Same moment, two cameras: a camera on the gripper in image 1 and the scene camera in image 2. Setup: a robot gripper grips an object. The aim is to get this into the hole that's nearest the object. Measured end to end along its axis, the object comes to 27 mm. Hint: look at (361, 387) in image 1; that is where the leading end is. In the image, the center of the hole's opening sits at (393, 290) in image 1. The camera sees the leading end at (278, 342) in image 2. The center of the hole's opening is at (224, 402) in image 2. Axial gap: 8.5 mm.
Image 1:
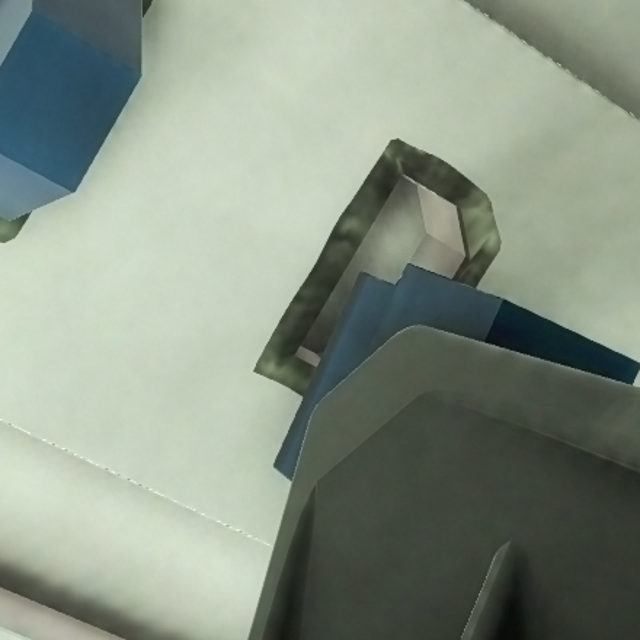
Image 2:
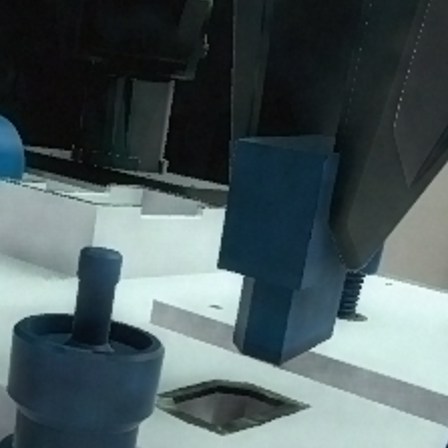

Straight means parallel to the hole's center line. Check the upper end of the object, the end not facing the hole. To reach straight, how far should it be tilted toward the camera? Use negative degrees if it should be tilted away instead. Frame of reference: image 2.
-5°
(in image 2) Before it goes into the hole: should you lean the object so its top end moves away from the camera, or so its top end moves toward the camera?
away
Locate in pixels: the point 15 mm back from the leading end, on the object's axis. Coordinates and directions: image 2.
(299, 236)
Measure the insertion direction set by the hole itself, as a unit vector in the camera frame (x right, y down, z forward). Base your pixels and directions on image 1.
[-0.34, -0.25, 0.91]
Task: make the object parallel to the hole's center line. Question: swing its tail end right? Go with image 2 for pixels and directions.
yes
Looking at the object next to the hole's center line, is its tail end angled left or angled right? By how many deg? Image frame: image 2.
2 degrees left
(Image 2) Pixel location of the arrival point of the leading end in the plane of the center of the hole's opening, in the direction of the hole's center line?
(265, 398)
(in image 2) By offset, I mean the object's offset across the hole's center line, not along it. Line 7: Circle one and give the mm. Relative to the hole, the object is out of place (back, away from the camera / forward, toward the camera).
Back, away from the camera, 6 mm
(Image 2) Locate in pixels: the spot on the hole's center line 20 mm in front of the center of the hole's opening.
(254, 259)
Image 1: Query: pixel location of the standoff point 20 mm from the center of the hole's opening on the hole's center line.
(486, 357)
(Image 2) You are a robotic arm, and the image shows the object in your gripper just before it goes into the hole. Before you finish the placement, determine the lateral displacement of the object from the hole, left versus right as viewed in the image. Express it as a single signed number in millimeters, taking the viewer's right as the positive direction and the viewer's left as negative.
+6 mm
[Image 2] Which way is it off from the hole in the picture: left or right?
Right
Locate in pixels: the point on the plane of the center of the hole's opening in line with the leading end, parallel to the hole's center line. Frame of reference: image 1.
(328, 357)
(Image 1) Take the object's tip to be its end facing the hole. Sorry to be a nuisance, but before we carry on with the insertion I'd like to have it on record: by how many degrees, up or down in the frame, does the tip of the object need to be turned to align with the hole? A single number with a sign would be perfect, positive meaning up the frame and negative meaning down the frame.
+5°
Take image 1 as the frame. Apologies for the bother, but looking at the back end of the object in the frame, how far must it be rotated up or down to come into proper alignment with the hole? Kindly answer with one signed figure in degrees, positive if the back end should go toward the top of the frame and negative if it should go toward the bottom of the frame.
-5°
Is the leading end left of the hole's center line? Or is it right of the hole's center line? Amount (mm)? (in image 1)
6 mm left
